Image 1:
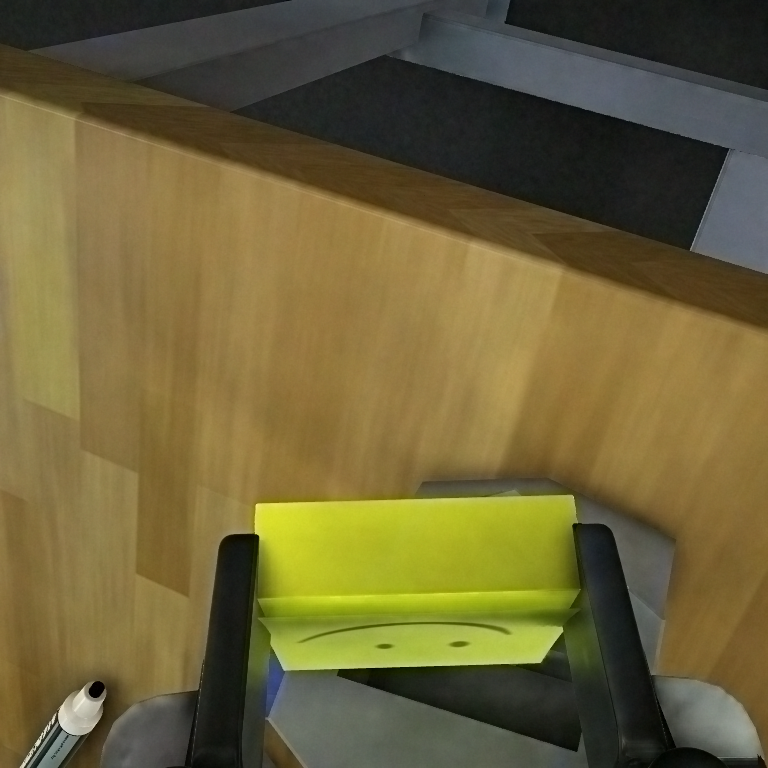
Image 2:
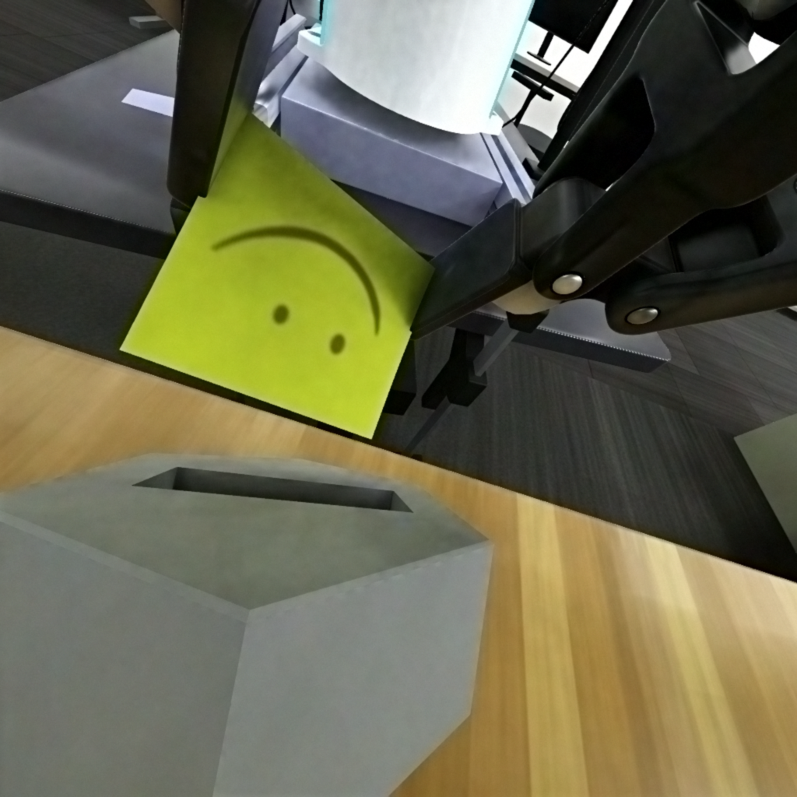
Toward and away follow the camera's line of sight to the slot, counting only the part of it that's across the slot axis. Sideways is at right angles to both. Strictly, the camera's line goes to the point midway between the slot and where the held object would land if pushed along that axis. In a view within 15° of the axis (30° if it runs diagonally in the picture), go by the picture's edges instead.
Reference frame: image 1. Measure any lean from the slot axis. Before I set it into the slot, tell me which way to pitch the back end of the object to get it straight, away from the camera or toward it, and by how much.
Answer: Away from the camera by 6°

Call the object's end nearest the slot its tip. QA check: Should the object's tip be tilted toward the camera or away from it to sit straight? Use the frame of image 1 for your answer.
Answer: The tip should be tilted 6° toward the camera.

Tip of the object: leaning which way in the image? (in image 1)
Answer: Left

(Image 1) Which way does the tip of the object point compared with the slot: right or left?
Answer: Left

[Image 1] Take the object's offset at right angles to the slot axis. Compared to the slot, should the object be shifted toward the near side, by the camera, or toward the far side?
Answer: Toward the near side, 7.7 mm.

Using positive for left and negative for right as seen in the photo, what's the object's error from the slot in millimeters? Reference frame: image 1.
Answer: +5.7 mm

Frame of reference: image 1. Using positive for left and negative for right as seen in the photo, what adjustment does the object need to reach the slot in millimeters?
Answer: -5.7 mm

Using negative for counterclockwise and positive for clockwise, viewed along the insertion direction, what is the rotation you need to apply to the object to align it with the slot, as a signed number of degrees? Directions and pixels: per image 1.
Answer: +20°
